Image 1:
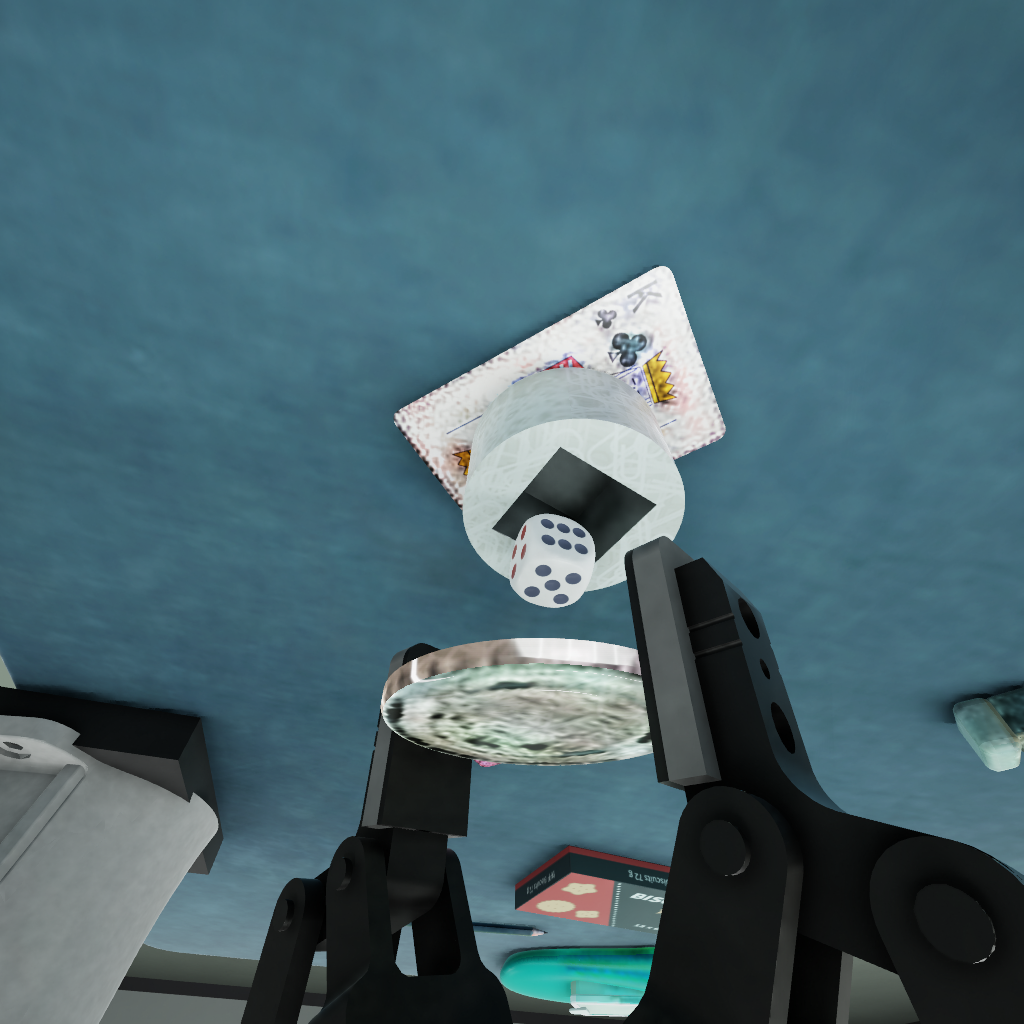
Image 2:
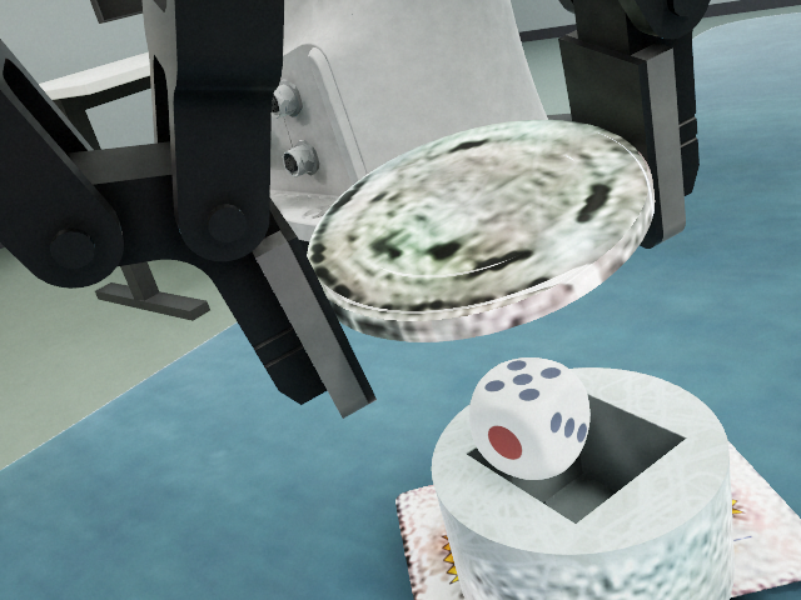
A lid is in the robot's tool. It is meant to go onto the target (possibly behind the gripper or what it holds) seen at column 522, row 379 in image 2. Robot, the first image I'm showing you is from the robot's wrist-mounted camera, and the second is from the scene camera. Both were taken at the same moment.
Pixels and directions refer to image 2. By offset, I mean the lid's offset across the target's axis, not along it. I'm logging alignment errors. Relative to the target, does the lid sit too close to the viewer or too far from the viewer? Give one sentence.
It sits too far from the viewer.

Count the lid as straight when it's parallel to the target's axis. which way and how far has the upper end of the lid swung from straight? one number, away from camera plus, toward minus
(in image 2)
-12°

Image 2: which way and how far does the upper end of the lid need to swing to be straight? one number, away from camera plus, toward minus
+12°

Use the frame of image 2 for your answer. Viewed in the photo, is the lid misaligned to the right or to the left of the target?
Left

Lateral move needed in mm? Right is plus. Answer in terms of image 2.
3.3 mm

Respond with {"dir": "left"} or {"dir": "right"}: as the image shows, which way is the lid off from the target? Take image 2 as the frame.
{"dir": "left"}

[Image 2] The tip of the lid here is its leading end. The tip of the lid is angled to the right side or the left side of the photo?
It is angled to the right side.

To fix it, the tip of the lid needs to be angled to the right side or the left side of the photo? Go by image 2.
It needs to be angled to the left side.
